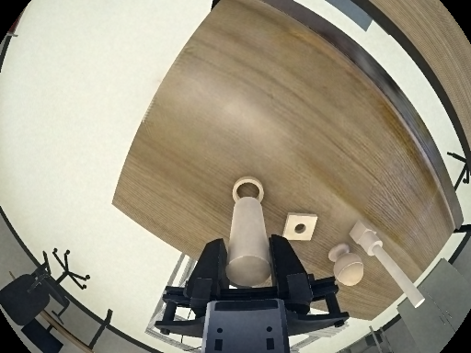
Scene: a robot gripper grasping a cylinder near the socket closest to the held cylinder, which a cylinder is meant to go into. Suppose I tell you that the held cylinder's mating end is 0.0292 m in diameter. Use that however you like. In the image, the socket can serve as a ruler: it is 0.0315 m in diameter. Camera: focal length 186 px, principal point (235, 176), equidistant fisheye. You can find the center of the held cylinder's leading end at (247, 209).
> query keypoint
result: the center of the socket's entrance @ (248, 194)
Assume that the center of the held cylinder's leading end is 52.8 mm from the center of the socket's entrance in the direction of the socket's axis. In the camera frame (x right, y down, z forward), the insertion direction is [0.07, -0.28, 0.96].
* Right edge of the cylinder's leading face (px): (261, 209)
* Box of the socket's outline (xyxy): [235, 182, 260, 205]
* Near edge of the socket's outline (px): (248, 182)
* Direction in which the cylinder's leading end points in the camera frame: [0.05, -0.28, 0.96]
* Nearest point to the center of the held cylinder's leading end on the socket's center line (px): (247, 212)
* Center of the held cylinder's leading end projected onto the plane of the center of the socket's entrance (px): (248, 191)
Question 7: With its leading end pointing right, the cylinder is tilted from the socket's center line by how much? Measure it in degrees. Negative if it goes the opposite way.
-1
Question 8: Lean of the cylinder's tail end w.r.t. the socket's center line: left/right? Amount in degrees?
Right, 1 degree
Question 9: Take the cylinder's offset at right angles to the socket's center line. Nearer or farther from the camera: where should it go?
farther
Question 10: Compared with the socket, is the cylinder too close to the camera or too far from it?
Too close
